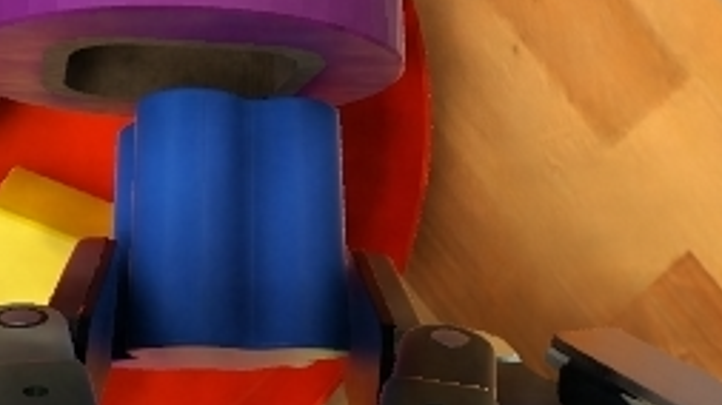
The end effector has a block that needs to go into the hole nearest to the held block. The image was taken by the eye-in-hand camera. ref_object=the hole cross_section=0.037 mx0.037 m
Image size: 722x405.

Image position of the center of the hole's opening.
(178, 75)
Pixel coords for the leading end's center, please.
(225, 123)
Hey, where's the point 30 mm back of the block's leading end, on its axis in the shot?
(225, 296)
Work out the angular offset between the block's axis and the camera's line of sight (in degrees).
72.2°
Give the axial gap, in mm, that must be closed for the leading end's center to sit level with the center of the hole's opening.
5 mm
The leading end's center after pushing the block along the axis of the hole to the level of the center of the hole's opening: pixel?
(226, 95)
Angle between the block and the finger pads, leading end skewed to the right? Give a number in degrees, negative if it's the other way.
-3.4
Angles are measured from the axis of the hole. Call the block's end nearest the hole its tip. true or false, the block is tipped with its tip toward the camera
false
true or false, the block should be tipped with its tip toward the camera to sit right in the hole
true
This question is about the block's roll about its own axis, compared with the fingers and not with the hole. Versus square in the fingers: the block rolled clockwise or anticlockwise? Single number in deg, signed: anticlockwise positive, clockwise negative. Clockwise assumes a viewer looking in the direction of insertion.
-15.0
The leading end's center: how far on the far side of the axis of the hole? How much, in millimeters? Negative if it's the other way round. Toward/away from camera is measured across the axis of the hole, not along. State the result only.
15
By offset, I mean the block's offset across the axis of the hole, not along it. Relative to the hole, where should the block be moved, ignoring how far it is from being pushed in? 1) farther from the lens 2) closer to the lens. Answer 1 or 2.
2
